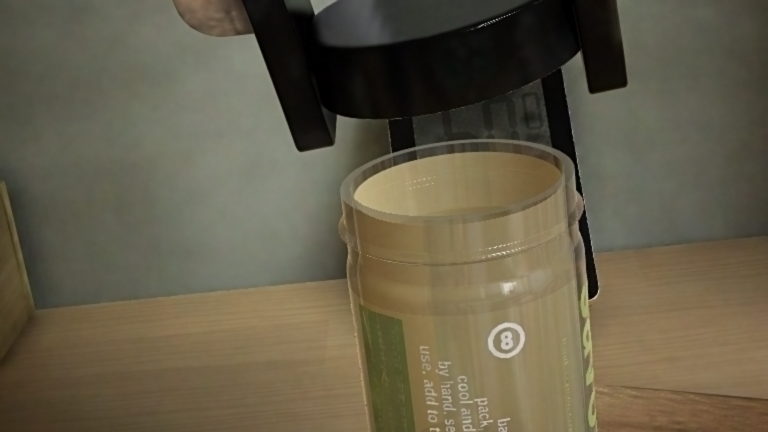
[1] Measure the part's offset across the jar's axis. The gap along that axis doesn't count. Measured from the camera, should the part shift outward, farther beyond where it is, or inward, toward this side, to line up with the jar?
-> Outward
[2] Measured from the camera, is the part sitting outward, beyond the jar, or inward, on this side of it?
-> Inward
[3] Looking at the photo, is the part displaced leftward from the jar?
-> No
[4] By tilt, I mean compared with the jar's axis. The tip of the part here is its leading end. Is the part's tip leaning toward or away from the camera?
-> It's leaning away from the camera.
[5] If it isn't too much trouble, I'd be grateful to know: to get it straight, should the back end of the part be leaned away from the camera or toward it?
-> Away
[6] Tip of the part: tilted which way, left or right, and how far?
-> 8° to the right
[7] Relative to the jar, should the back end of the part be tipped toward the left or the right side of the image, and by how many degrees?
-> Toward the right side, 8 degrees
